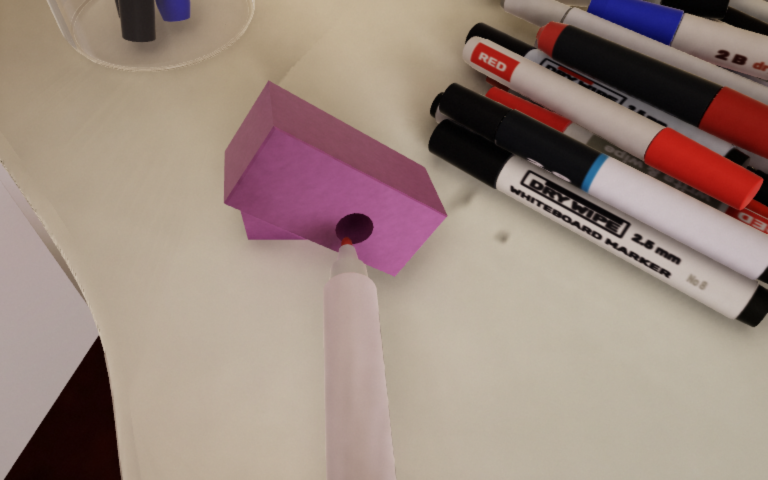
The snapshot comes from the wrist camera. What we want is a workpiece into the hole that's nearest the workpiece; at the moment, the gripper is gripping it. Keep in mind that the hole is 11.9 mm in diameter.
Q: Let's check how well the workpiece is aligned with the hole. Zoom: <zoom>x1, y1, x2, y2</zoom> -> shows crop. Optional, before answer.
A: <zoom>250, 200, 410, 360</zoom>
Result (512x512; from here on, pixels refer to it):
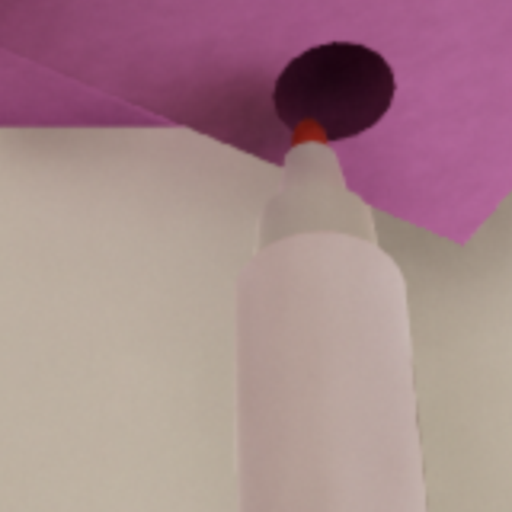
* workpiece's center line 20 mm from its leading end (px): (317, 265)
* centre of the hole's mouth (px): (334, 92)
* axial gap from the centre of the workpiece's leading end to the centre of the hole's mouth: 3.6 mm
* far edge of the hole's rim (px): (345, 139)
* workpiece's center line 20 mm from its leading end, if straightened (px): (340, 259)
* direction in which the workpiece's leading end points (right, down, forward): [-0.09, -0.64, 0.76]
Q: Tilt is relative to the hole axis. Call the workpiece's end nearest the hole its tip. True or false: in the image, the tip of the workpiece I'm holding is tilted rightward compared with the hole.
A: True
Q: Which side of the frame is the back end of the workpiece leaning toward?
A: Left
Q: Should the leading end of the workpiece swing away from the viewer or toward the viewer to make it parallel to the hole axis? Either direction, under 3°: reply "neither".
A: neither
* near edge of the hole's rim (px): (322, 43)
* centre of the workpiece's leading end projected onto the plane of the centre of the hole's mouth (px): (302, 98)
